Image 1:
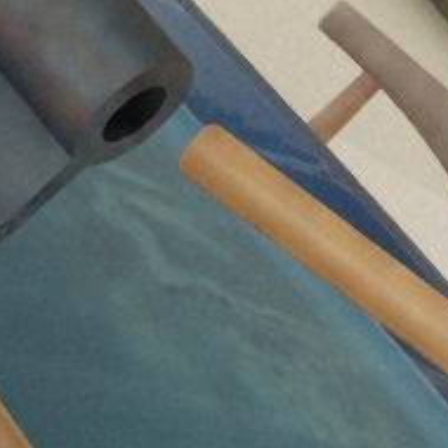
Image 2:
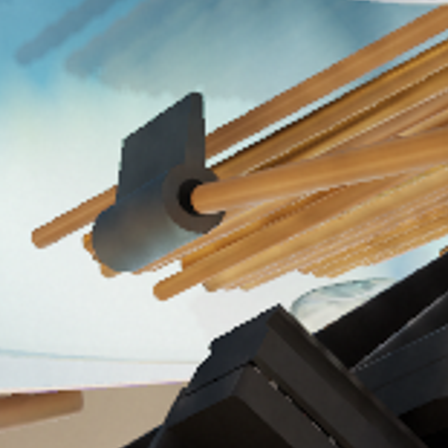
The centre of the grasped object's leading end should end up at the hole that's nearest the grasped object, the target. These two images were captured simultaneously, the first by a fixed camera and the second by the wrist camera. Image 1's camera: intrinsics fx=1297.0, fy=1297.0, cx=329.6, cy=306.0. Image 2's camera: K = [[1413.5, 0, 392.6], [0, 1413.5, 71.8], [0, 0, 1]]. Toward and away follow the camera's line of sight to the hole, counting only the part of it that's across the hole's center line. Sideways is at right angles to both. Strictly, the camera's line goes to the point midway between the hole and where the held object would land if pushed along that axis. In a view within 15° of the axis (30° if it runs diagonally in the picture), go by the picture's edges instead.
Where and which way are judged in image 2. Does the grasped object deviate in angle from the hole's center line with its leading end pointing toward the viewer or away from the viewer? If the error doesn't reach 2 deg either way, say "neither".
away

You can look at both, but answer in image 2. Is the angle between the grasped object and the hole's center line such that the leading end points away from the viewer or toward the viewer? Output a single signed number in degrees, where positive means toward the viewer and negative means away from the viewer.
-11

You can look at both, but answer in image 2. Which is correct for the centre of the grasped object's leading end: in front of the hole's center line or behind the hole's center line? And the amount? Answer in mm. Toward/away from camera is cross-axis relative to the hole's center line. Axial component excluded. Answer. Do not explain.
in front, 2.9 mm

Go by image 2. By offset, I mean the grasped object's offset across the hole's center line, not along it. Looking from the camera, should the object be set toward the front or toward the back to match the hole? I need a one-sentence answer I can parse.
It should be set toward the back.

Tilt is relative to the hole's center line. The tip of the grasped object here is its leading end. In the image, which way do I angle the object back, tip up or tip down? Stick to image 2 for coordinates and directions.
Tip down

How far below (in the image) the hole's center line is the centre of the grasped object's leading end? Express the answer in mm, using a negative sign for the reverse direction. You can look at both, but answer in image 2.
1.6

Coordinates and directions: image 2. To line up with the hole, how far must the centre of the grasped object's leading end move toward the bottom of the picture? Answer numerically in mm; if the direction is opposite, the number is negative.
-1.6

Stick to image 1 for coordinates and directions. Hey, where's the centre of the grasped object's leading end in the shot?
[196, 146]

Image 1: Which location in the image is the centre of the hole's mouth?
[134, 114]

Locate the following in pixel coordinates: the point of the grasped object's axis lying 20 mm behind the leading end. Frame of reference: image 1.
[330, 248]

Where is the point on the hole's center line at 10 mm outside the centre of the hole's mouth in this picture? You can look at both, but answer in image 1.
[187, 176]

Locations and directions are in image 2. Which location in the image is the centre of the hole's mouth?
[194, 197]

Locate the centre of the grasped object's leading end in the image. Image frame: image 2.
[204, 199]

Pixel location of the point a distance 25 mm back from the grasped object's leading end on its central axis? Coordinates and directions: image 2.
[250, 189]

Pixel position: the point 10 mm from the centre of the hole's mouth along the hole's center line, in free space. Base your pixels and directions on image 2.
[215, 185]

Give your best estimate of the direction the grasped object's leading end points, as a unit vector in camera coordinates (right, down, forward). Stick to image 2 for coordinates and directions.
[-0.51, 0.17, 0.84]

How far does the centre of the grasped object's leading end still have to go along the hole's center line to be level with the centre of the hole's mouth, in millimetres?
7.6 mm

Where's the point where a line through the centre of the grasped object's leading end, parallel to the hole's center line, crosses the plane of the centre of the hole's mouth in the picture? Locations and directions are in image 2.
[189, 207]

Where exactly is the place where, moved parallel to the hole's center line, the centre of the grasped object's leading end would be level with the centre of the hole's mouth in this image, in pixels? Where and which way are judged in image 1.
[156, 99]
